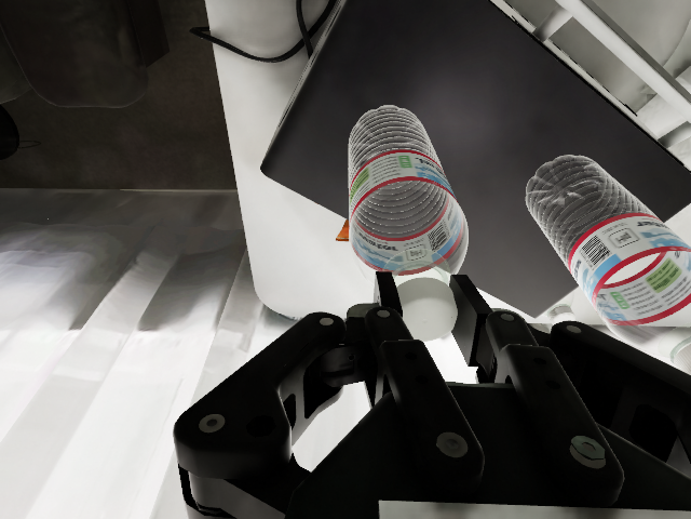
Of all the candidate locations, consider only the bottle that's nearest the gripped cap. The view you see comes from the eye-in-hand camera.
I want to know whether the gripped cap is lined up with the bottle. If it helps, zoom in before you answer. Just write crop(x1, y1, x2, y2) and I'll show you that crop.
crop(370, 220, 490, 340)
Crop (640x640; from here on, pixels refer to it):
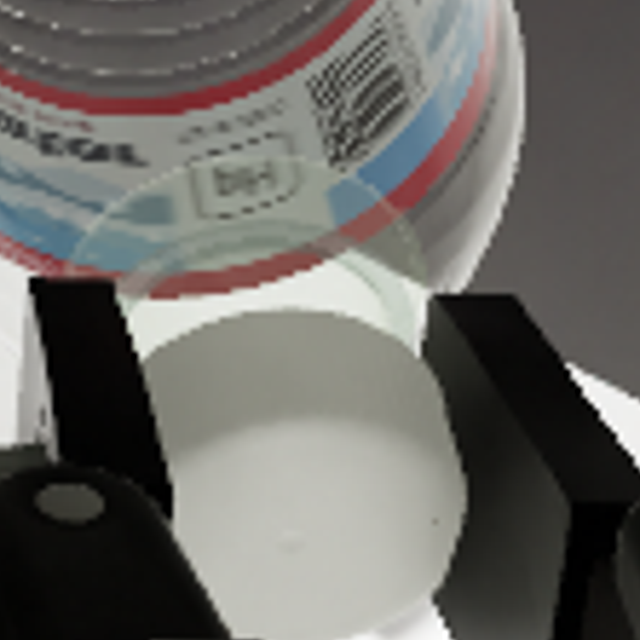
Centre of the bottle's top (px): [252, 358]
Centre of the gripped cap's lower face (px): [269, 439]
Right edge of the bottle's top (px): [420, 328]
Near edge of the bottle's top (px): [226, 233]
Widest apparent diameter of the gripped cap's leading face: 350 px
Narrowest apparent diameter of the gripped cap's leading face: 247 px
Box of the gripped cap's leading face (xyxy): [96, 308, 445, 557]
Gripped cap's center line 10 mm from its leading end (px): [288, 531]
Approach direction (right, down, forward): [0.01, -0.62, 0.79]
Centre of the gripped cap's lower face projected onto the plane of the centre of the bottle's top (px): [247, 329]
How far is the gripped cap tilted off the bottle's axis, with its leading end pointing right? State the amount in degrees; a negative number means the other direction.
0
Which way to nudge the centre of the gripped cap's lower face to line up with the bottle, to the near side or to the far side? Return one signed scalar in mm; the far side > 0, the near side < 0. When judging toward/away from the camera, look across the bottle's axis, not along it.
3.5
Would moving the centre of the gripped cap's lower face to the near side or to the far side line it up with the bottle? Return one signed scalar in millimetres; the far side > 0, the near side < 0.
3.5
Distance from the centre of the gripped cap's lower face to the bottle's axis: 3.5 mm
